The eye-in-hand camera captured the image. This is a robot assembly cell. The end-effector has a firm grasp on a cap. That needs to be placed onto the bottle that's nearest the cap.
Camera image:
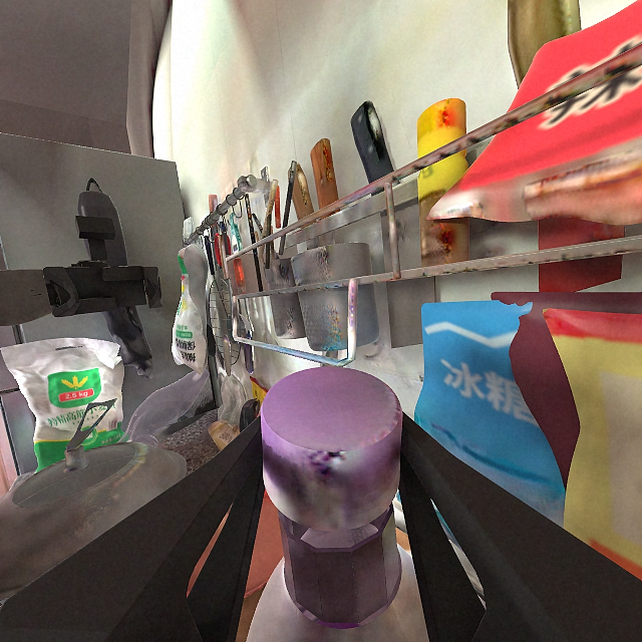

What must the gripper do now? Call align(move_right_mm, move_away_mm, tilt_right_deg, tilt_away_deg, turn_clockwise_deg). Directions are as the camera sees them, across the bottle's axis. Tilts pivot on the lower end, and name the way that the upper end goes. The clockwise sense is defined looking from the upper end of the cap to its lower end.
align(0.1, 0.0, -5, 13, 0)
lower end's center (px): (330, 462)
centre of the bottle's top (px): (335, 499)
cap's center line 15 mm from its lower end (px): (330, 429)
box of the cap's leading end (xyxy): [263, 418, 399, 532]
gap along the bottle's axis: 15 mm
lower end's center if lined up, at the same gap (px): (331, 462)
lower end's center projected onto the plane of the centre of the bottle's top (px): (334, 499)
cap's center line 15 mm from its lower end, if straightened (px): (326, 424)
